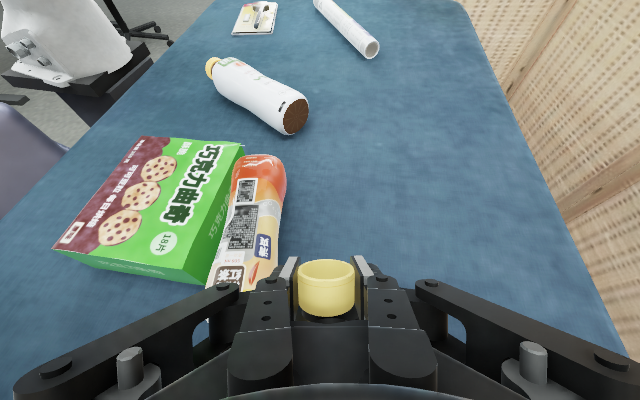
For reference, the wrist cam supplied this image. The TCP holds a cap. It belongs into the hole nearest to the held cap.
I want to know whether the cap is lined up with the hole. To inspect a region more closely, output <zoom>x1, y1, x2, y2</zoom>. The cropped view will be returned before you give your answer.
<zoom>270, 230, 380, 340</zoom>
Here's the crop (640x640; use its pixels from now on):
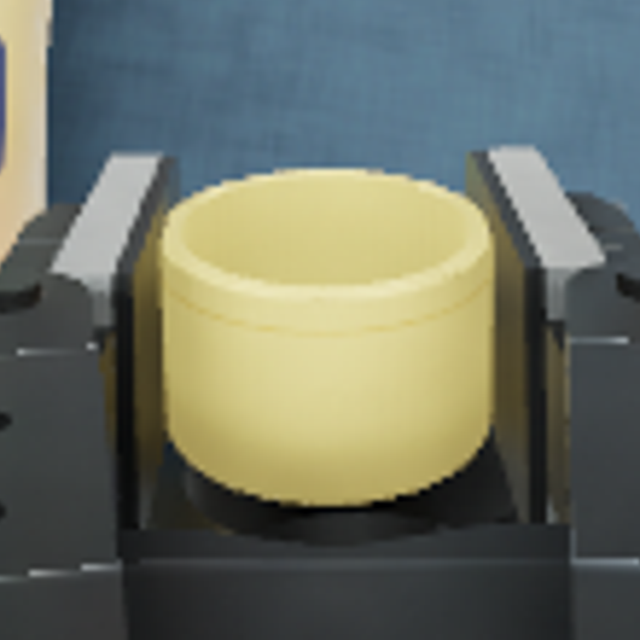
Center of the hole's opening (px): (354, 470)
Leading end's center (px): (328, 419)
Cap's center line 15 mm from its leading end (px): (325, 264)
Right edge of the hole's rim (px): (524, 468)
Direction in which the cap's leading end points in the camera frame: [0.02, 0.99, 0.10]
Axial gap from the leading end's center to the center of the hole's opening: 4 mm
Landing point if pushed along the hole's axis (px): (329, 463)
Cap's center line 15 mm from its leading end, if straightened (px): (324, 258)

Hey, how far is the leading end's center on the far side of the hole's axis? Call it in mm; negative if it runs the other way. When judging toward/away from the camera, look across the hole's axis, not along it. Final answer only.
2

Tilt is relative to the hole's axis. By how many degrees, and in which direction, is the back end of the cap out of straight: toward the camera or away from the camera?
6°, toward the camera

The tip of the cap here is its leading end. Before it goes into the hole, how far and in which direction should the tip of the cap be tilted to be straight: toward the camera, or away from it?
6° toward the camera

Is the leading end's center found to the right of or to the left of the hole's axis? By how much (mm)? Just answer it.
Left, 2 mm
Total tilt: 6 degrees
